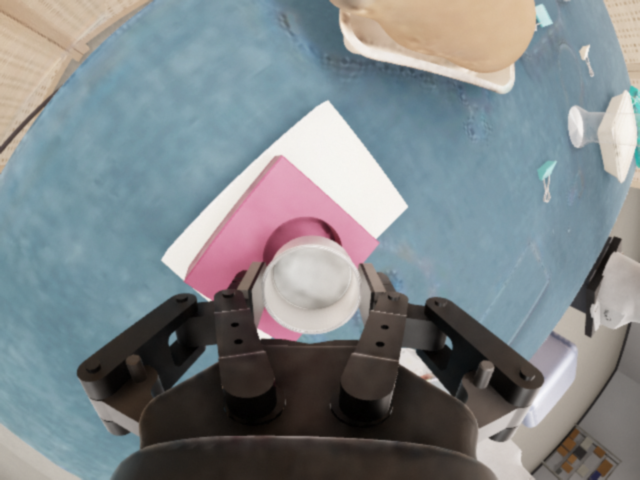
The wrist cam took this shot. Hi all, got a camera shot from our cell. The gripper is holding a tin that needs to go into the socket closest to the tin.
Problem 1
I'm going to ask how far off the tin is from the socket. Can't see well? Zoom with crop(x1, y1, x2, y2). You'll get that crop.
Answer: crop(240, 180, 400, 340)
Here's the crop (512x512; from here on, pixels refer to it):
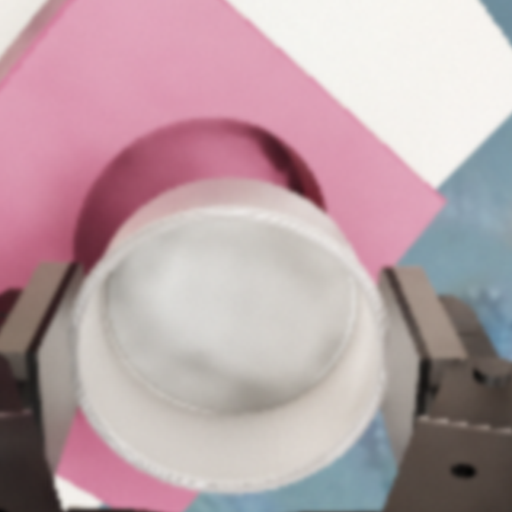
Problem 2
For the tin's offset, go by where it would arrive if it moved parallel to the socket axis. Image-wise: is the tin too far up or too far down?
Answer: Too far down
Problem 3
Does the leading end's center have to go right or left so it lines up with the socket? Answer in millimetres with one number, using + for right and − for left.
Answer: -0.7
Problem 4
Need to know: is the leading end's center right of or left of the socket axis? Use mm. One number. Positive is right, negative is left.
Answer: 0.7
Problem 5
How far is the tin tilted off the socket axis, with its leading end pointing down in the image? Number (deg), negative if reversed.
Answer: -3
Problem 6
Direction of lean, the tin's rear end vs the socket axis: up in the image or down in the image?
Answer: down
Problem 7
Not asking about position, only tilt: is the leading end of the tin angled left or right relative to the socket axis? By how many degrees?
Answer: 16° right
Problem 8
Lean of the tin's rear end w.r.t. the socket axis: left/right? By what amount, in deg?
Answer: 16° left
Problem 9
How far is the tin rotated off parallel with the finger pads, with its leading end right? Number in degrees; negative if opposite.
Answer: 0
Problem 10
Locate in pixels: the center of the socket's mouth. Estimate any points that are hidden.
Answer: [204, 247]
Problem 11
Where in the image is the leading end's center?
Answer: [229, 303]
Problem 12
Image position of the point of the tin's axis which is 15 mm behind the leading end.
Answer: [229, 343]
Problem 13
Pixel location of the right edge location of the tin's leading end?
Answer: [363, 303]
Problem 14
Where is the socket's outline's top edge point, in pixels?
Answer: [202, 117]
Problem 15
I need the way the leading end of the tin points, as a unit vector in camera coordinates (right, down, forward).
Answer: [-0.02, -0.32, 0.95]
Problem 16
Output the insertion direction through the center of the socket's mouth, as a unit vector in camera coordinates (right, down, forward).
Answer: [-0.29, -0.26, 0.92]
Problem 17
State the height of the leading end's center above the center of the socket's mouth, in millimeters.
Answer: 15.0
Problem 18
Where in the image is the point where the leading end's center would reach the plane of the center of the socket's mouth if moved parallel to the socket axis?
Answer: [208, 274]
